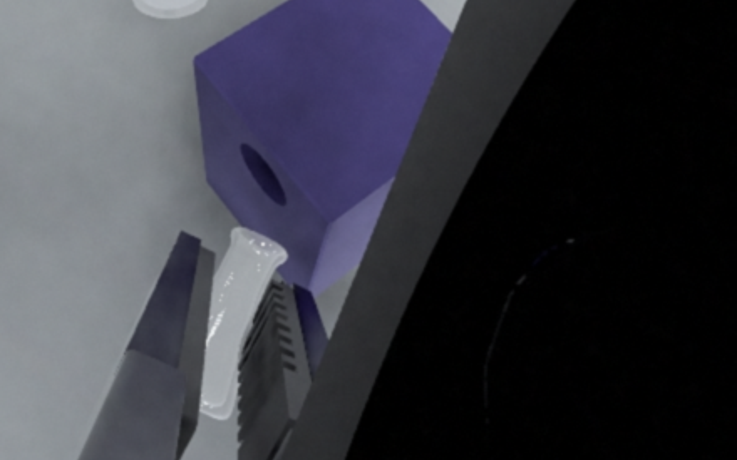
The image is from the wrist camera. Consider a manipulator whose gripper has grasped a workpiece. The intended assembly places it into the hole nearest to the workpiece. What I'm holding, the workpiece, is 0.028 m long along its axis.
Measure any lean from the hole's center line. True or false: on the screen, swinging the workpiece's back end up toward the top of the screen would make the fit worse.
False
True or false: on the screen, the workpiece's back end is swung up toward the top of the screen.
False
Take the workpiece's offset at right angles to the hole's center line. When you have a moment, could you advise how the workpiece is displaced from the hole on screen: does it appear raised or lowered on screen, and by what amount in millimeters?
Lowered, 8.7 mm
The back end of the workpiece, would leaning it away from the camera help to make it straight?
Yes
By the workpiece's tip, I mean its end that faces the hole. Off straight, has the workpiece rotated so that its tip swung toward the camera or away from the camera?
Away from the camera
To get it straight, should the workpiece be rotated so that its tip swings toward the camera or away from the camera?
Toward the camera
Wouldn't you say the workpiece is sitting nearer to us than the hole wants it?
No
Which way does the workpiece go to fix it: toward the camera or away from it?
Toward the camera, 8.3 mm.
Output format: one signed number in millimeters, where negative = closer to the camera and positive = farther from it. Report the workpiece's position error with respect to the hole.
8.3
